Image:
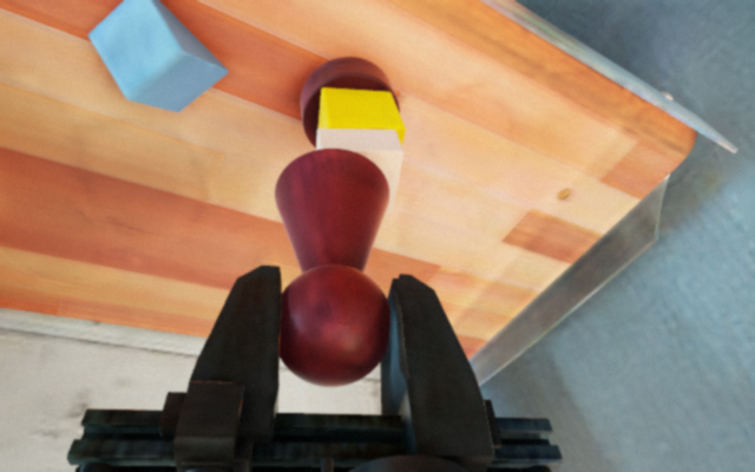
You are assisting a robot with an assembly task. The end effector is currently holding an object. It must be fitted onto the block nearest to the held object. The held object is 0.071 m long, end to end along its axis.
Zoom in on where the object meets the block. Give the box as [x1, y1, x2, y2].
[180, 10, 580, 410]
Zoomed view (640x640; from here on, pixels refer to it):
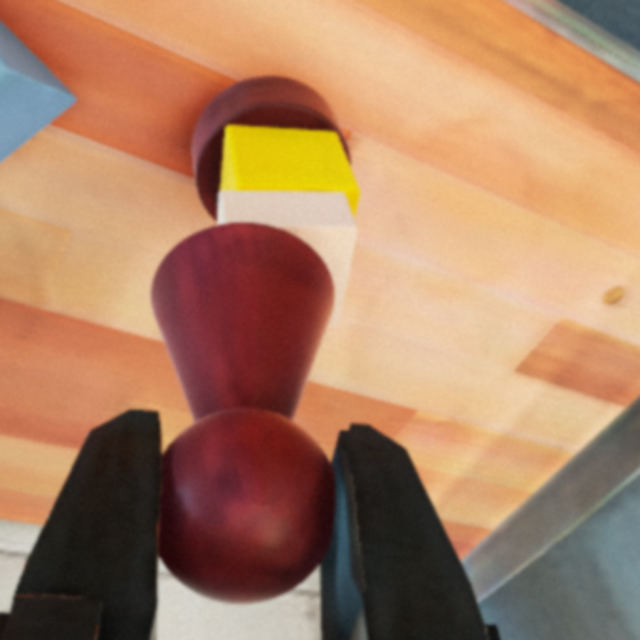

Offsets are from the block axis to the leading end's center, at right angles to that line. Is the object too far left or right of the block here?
left

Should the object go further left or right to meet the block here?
right

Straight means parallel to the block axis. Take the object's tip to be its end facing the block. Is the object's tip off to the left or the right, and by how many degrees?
The right, 5.6°

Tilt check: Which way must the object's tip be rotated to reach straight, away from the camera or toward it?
The tip must be rotated 1.5° toward the camera.
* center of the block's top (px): (286, 281)
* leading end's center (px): (243, 296)
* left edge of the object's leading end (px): (154, 309)
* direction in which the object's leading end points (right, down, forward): [-0.07, -0.69, 0.72]
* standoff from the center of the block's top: 2 mm
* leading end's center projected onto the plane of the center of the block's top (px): (242, 289)
